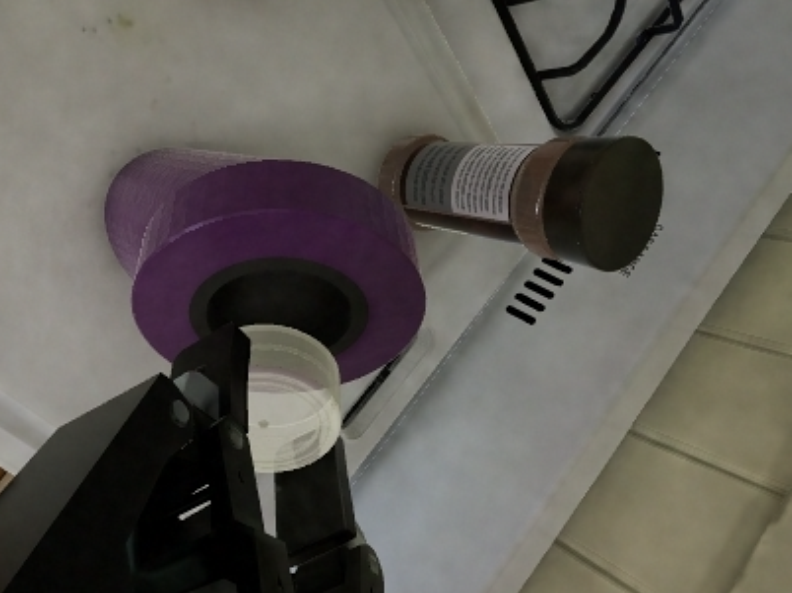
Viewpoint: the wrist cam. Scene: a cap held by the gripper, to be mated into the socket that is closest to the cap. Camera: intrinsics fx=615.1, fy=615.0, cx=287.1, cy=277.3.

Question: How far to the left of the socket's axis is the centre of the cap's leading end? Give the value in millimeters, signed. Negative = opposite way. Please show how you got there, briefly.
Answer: Leading end at [267, 379], socket at [279, 318]
Gap along the axis ≈ 22.7 mm
Pushed straight in, it lands at [268, 319]
Its miss has a component of 10.4 px left
Scale that way ≈ 3.05 px/mm
Offset = 10.4 / 3.05 = 3.4 mm
Answer: 3.4

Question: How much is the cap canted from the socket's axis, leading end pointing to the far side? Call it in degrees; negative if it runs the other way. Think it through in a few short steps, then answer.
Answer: If it were straight, the cap would be seen about 58° from end-on
It's seen about 46° from end-on
Its back end leans 58 - 46 = 12° to the near side, so its leading end points to the far side
Answer: 12

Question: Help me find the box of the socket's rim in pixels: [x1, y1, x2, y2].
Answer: [206, 269, 351, 359]

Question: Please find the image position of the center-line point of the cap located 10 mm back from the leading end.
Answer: [265, 404]

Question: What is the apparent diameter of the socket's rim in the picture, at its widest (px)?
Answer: 146 px

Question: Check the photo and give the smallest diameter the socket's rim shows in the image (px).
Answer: 90 px

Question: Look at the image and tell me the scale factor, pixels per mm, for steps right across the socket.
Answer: 3.1

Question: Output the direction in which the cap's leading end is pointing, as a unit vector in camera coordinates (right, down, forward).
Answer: [0.03, -0.59, 0.81]

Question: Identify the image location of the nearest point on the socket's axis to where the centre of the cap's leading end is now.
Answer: [278, 377]
